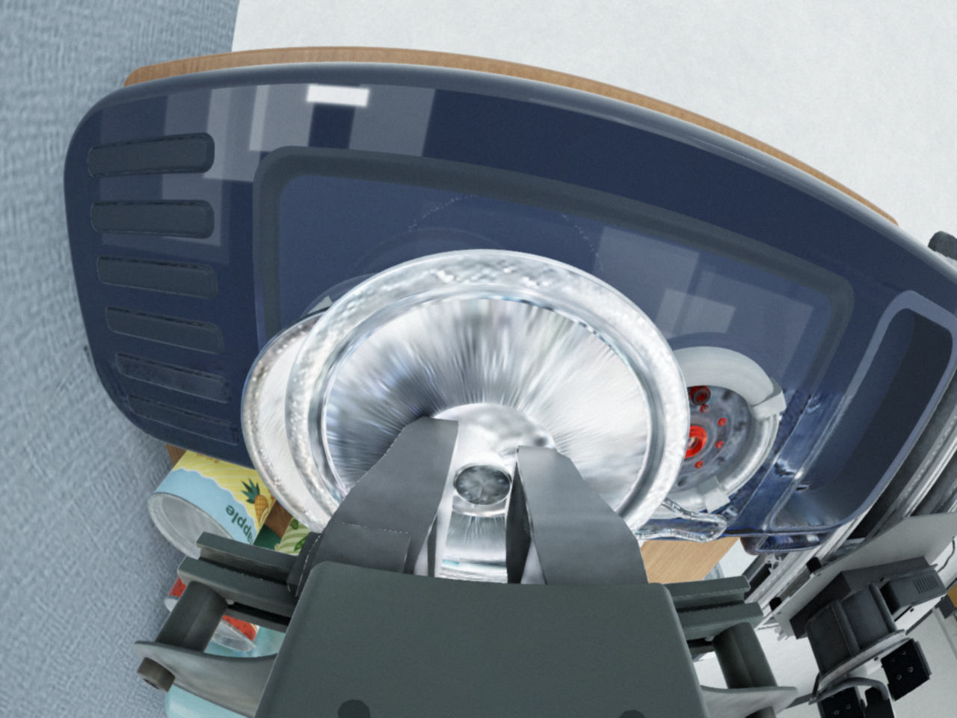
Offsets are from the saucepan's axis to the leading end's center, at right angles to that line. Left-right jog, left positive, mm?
21 mm

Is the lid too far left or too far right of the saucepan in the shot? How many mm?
Right, 21 mm

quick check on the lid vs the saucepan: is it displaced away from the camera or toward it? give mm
toward the camera, 16 mm

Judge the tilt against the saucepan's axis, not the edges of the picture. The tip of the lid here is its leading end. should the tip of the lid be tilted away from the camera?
no
